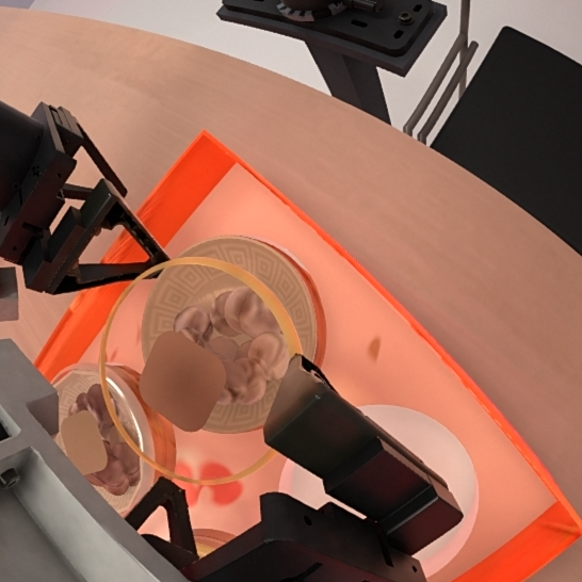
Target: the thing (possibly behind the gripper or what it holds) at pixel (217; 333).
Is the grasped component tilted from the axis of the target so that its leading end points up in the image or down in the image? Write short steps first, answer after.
Leading end at [197, 371]
10 mm back along its center line: [188, 374]
If it were straight, that would be at [186, 372]
The difference has a component of 1.5 px down in the image
At about 2.06 px/mm, that's 1.5 / 2.06 = 0.7 mm
Its rear end leans asin(0.7 / 10) = 4° that way, so its leading end points up in the image
So: up

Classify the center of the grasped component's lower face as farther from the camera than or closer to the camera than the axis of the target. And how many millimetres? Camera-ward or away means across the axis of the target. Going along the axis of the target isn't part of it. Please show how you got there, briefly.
Leading end at [197, 371], target at [217, 333]
Gap along the axis ≈ 15.6 mm
Pushed straight on, it lands at [213, 370]
Its miss has a component of 5.5 px farther from the camera
Scale that way ≈ 1.61 px/mm
Offset = 5.5 / 1.61 = 3.4 mm
So: farther, 3.4 mm

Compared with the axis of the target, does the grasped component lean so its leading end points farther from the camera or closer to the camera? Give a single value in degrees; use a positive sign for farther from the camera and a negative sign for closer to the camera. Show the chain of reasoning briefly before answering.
If it were straight, the grasped component would be seen about 33° from end-on
It's seen about 29° from end-on
Its rear end leans 33 - 29 = 4° closer to the camera, so its leading end points farther from the camera
So: 4

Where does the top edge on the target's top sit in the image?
[215, 236]

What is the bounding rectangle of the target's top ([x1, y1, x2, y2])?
[141, 235, 315, 433]

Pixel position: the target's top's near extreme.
[316, 328]

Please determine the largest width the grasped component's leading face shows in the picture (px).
219 px

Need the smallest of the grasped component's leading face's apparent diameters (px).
192 px

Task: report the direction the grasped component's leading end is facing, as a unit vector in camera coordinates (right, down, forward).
[0.38, 0.01, 0.93]

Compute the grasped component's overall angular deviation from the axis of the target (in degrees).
6°
